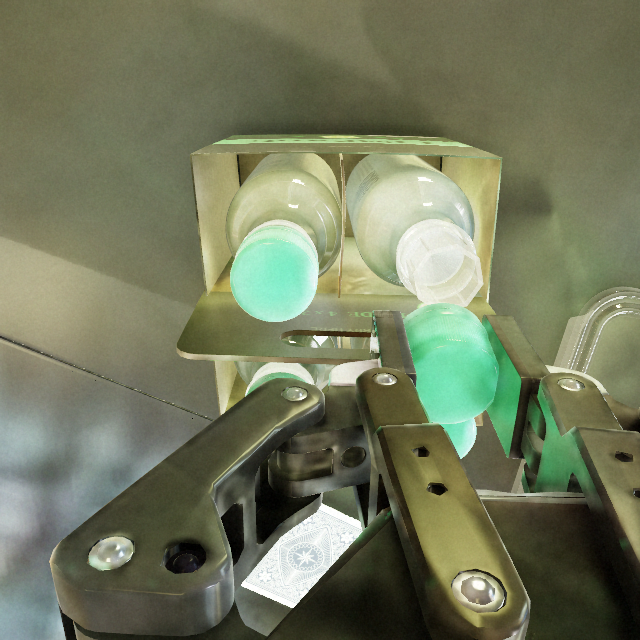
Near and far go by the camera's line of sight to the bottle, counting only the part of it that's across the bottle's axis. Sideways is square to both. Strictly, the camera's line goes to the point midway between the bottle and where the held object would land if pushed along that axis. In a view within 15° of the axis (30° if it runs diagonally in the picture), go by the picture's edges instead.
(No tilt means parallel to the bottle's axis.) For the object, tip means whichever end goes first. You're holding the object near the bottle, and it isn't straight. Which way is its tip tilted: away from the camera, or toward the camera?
toward

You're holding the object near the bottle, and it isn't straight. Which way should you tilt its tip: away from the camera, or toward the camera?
away

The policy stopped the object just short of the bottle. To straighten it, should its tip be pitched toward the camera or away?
Its tip should be pitched away from the camera.

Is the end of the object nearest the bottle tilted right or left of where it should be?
right

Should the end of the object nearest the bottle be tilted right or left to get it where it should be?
left

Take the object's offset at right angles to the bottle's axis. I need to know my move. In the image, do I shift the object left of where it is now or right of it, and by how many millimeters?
Right of it, 11.2 mm

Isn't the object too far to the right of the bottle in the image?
No

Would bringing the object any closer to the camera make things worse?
No

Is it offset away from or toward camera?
Away
